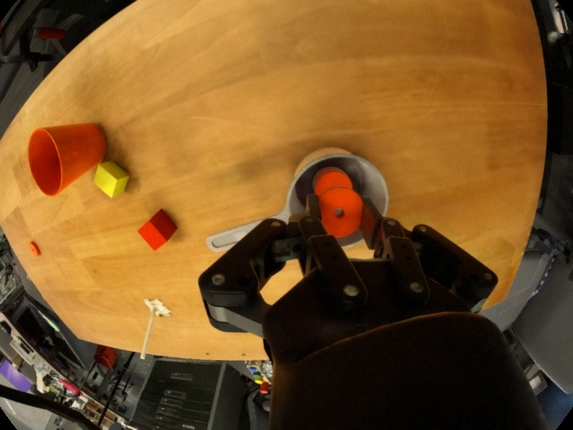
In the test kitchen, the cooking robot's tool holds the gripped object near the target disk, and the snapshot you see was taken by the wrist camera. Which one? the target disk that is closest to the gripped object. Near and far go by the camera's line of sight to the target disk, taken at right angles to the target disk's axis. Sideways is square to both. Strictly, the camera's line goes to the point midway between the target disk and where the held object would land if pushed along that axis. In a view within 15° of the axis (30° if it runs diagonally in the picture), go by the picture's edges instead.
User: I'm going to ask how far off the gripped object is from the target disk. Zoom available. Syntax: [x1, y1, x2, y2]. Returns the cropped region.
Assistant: [270, 130, 380, 240]
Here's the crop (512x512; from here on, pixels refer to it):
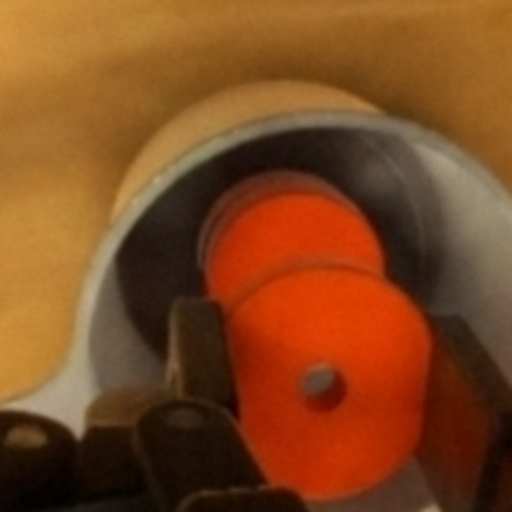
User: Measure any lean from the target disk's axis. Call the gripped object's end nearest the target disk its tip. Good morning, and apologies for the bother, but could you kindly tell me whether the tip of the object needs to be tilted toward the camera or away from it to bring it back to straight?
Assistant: Toward
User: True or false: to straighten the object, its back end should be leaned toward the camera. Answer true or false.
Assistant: false
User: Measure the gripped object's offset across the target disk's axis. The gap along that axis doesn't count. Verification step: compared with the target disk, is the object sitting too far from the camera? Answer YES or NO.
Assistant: NO
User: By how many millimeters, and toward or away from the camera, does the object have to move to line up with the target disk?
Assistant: 6.9 mm away from the camera.
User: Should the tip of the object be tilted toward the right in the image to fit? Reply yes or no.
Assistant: yes
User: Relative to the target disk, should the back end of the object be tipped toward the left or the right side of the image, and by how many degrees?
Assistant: Toward the left side, 5 degrees
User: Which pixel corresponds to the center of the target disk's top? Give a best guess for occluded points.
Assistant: (297, 279)
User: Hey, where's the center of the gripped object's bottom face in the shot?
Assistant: (313, 369)
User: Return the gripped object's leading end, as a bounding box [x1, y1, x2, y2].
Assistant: [198, 255, 424, 477]
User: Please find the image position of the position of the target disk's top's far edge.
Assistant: (326, 354)
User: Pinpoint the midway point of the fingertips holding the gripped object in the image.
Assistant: (314, 360)
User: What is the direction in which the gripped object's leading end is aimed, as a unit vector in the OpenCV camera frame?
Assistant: [0.02, -0.28, 0.96]
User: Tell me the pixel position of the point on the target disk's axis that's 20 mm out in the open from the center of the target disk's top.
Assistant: (313, 317)
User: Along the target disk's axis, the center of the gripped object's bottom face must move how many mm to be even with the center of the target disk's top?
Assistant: 53.4 mm
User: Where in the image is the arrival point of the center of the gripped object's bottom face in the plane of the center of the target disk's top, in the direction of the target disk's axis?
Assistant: (271, 255)
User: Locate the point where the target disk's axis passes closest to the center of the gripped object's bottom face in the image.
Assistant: (345, 397)
